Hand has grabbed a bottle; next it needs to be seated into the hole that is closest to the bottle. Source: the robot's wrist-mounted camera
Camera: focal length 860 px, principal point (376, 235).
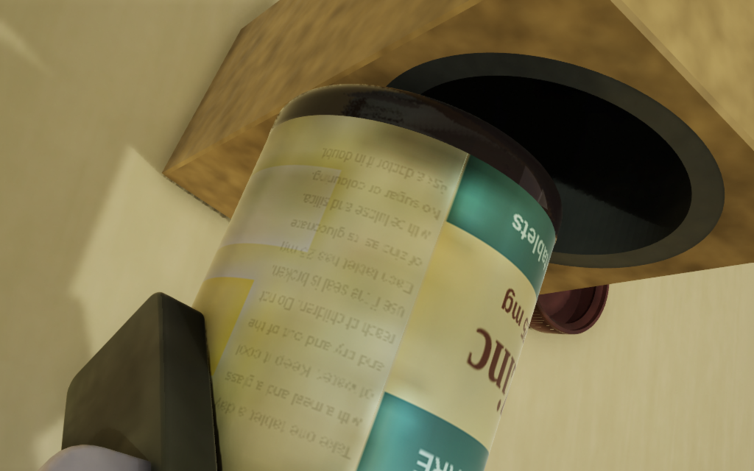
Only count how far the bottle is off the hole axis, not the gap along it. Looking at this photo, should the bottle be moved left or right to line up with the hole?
It should be moved right.
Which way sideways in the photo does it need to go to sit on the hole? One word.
right
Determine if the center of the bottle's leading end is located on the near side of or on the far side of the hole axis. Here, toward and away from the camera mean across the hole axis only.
near side
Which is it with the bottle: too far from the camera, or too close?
Too close to the camera, 2 mm.
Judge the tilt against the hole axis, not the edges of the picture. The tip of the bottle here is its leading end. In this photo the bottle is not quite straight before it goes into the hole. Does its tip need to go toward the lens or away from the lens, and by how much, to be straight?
Away from the lens, 6°
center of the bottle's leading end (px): (421, 161)
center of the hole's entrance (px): (536, 176)
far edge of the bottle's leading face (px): (411, 213)
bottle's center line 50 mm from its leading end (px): (305, 466)
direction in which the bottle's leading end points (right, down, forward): [0.34, -0.88, 0.33]
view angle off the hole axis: 57°
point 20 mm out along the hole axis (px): (502, 282)
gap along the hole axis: 5 mm
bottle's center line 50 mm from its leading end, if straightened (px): (304, 460)
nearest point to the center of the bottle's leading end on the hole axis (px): (527, 203)
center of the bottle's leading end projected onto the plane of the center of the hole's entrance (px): (432, 134)
